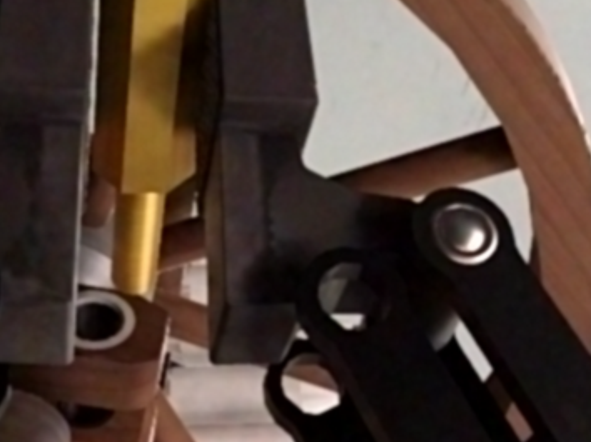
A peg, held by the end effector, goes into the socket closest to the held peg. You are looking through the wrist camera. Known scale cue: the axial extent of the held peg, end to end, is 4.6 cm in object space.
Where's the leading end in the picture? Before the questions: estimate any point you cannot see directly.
[132, 280]

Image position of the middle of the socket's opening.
[94, 319]

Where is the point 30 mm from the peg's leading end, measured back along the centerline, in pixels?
[149, 83]

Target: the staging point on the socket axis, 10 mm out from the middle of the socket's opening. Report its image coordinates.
[97, 251]

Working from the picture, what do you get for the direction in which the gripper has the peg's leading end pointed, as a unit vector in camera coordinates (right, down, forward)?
[-0.14, 0.72, 0.68]

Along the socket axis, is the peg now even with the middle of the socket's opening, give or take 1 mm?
no

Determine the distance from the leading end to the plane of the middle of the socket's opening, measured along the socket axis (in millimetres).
4.4 mm

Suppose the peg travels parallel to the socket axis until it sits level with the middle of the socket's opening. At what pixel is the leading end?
[130, 309]

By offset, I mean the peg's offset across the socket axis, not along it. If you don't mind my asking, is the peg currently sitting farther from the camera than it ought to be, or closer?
farther

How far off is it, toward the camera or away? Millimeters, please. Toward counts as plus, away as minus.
-1.8 mm

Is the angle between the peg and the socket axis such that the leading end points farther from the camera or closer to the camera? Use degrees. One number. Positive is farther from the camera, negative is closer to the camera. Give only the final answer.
10

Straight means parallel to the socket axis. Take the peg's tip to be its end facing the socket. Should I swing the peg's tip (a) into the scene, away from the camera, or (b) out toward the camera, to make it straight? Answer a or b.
b
